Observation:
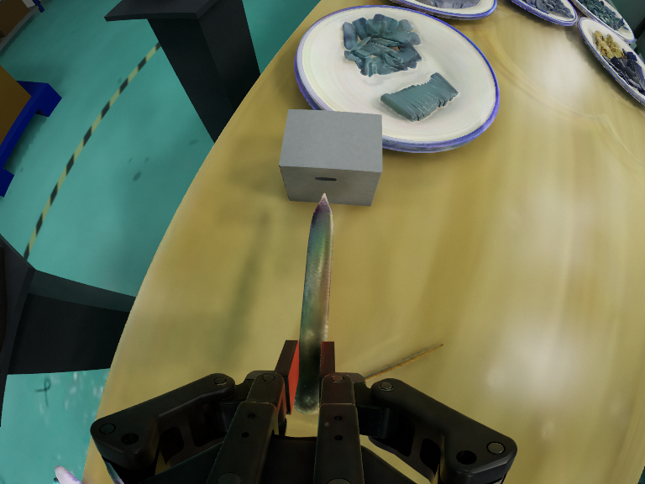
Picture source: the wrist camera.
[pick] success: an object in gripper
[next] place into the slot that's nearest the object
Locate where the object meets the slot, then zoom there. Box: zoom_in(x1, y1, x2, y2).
zoom_in(270, 140, 390, 260)
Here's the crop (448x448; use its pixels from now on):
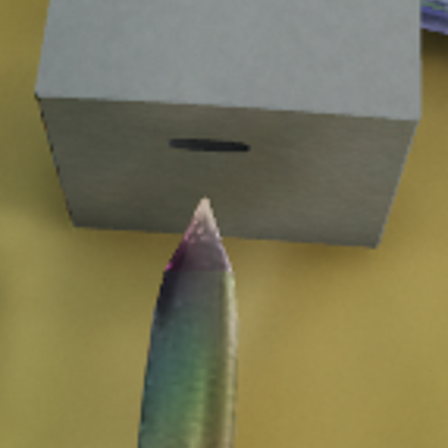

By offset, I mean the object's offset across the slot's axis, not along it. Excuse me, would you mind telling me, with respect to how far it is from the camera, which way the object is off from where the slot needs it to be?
Too near the camera

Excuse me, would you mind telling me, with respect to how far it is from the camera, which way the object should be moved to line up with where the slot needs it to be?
Farther from the camera

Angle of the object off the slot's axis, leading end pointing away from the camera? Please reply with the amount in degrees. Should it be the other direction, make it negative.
+9

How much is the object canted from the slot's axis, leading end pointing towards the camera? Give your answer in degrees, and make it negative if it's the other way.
-9

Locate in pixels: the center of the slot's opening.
[208, 145]

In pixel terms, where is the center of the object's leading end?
[204, 198]

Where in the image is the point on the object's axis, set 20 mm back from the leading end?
[196, 298]

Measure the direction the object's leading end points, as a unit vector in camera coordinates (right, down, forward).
[0.07, -0.91, 0.41]

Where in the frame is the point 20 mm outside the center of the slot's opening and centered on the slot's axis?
[200, 246]

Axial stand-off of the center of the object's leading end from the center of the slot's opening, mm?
13.1 mm

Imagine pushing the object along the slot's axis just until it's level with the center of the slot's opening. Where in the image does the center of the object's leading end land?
[210, 132]
